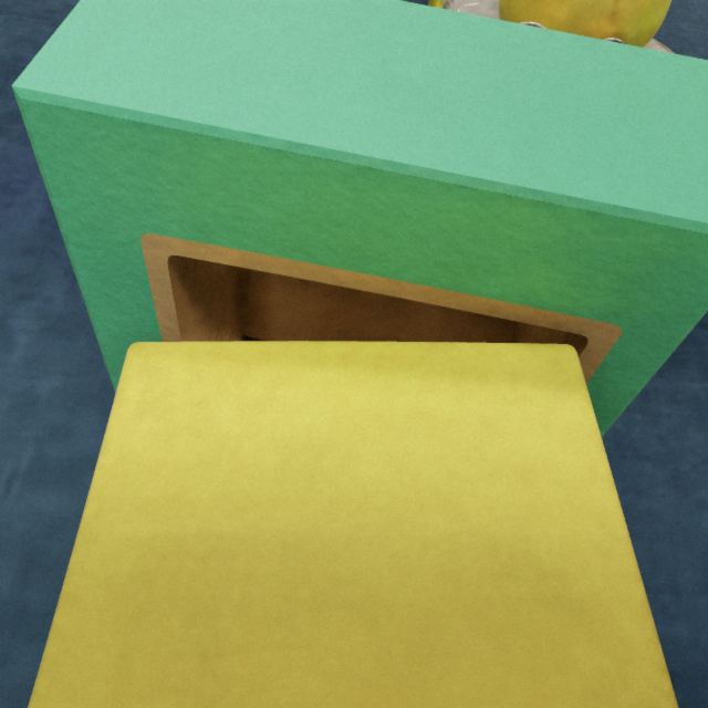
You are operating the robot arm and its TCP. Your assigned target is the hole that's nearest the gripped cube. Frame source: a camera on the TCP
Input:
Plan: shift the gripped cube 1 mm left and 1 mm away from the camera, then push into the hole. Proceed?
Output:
Not yet. Swing the gripped cube's back end 9 deg left and 7 deg away from the camera, pivoting on its leading end. Twist it 6 deg clockwise, as seen from its back end. Then make that move, and push it straight in.
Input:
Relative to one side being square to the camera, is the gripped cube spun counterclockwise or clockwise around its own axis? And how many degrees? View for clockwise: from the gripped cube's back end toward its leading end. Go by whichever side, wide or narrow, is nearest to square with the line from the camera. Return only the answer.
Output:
1 deg clockwise
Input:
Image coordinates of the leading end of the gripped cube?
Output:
(350,464)
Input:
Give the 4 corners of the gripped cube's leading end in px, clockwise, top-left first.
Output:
(127,334), (576,338), (497,550), (196,549)
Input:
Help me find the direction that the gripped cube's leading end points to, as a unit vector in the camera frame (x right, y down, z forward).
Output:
[-0.01, -0.74, 0.67]
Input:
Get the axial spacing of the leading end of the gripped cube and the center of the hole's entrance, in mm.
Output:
13
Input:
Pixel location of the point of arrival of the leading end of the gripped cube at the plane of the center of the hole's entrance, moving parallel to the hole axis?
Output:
(361,406)
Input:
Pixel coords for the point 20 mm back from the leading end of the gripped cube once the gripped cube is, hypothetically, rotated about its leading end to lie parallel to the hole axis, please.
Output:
(330,564)
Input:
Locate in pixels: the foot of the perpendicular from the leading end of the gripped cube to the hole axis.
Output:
(343,464)
